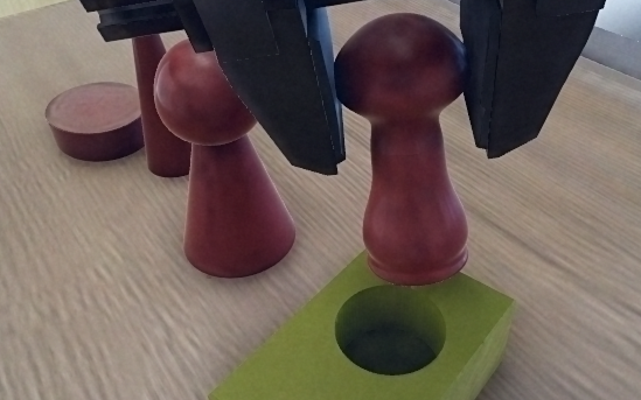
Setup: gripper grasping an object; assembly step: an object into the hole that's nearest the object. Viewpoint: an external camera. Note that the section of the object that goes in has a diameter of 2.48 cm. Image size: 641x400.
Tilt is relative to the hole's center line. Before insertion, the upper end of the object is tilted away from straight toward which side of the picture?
Left
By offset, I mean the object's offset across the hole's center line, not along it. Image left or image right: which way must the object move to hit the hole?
Image left
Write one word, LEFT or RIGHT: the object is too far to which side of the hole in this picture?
RIGHT
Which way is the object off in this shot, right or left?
It's off to the right.
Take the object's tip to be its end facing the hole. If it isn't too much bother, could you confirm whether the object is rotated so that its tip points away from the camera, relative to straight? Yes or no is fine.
No
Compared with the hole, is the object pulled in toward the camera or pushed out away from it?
Pushed out
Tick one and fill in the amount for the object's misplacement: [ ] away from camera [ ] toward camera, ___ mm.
Away from camera, 13.9 mm
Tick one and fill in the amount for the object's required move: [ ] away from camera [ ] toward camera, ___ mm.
Toward camera, 13.9 mm
